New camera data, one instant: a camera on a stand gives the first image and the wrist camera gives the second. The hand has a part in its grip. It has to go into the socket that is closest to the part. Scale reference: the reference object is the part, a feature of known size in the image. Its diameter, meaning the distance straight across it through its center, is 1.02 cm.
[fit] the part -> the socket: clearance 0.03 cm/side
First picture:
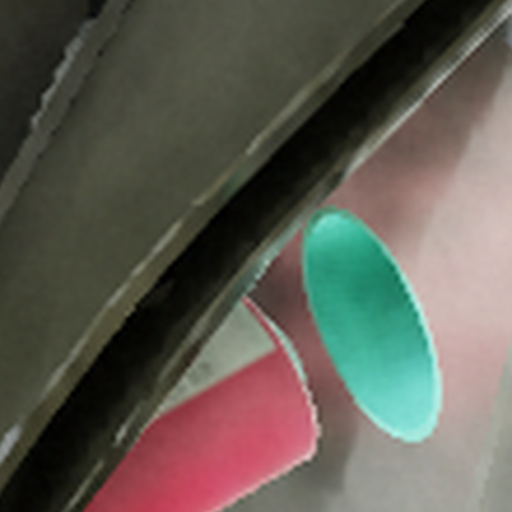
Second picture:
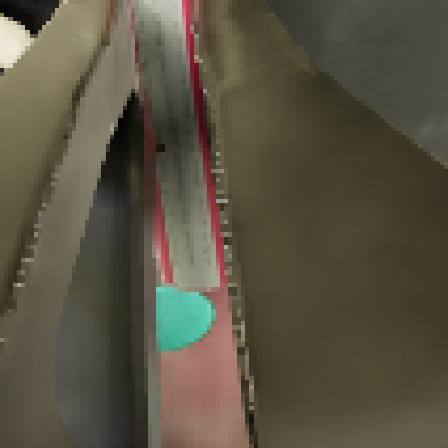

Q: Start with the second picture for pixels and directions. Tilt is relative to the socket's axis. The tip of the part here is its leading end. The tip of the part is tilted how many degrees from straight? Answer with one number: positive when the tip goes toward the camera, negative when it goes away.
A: +10°

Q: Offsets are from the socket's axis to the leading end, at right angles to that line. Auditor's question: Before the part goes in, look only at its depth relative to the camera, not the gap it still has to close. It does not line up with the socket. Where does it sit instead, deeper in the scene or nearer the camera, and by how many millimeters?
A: Deeper in the scene, 3.8 mm

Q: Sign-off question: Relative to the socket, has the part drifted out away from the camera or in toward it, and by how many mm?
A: Out away from the camera, 3.8 mm

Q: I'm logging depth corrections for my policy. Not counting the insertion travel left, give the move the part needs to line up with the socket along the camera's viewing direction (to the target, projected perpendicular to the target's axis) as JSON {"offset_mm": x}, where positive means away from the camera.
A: {"offset_mm": -3.8}

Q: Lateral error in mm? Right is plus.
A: 5.2 mm

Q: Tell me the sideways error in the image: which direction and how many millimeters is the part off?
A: Right, 5.2 mm

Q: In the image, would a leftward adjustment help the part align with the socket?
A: Yes
